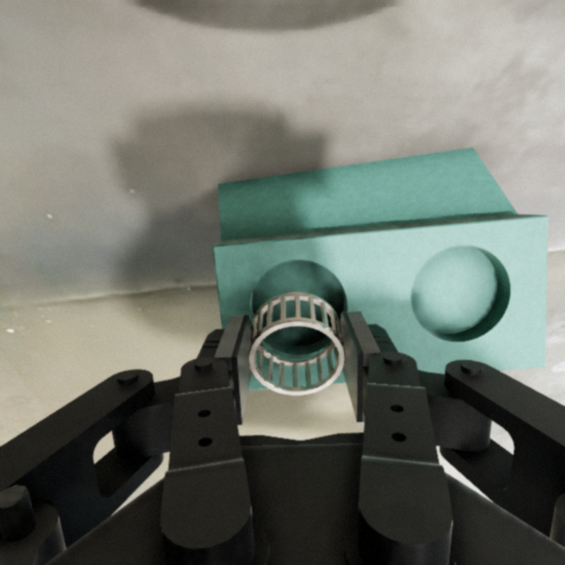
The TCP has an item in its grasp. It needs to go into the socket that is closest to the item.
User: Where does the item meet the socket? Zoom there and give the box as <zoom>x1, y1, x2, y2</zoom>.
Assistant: <zoom>230, 210, 470, 450</zoom>
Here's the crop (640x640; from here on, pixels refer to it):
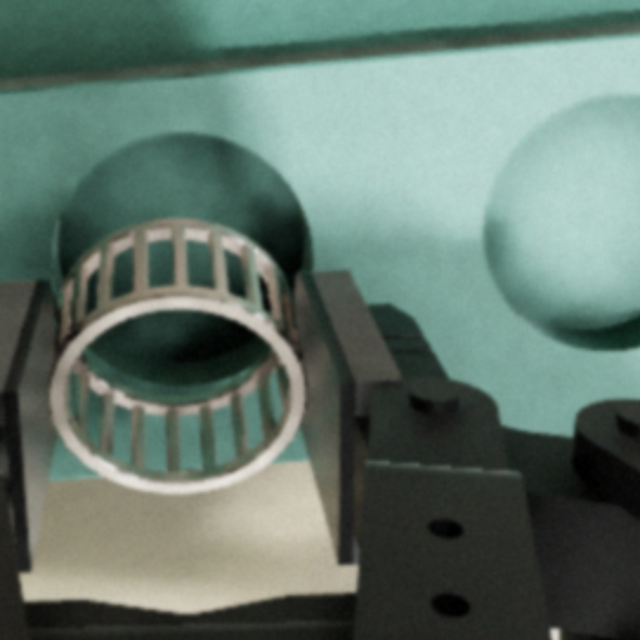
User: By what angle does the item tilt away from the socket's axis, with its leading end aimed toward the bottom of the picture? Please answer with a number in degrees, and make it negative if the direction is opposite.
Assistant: -20.0
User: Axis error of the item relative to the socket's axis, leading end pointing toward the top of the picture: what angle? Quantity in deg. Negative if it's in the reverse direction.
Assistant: +20.0
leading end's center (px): [174, 316]
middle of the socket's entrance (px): [182, 261]
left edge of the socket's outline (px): [51, 261]
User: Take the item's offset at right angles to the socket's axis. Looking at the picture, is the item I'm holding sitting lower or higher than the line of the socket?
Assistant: lower
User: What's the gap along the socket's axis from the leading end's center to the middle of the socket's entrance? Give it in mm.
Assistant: Unclear when looking along the axis: probably 0 to 14 mm. A side view would help.
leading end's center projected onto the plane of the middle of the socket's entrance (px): [173, 302]
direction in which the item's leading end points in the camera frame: [0.00, -0.51, 0.86]
